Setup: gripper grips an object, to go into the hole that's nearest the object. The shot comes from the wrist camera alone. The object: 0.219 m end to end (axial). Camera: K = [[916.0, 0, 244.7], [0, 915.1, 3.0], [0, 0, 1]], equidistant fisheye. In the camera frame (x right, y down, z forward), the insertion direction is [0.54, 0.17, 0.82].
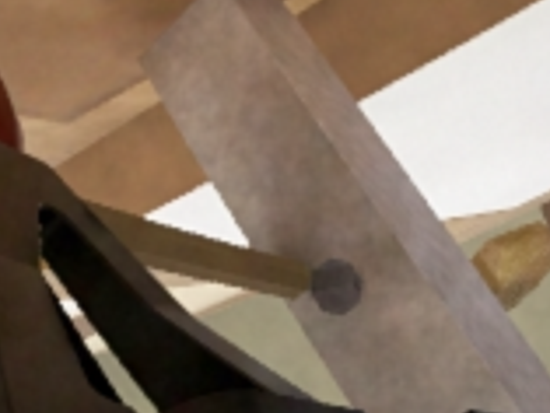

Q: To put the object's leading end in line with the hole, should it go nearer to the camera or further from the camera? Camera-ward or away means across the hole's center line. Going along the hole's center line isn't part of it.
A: nearer
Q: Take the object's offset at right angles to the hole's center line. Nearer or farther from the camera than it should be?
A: farther
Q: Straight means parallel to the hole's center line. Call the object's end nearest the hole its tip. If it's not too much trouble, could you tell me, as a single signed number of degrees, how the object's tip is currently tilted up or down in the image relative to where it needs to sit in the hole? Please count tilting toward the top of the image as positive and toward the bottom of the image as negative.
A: -12.6°
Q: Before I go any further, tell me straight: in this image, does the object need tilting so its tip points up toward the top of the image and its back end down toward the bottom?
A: Yes
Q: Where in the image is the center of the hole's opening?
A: [336, 286]
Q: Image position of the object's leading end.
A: [292, 279]
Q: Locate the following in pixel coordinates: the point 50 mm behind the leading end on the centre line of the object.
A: [142, 242]
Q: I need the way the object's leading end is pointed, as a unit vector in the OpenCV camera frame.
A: [0.58, 0.37, 0.73]
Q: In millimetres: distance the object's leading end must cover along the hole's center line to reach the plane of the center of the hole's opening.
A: 1.9 mm
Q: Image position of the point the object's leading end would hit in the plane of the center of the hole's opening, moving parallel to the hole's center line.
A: [296, 279]
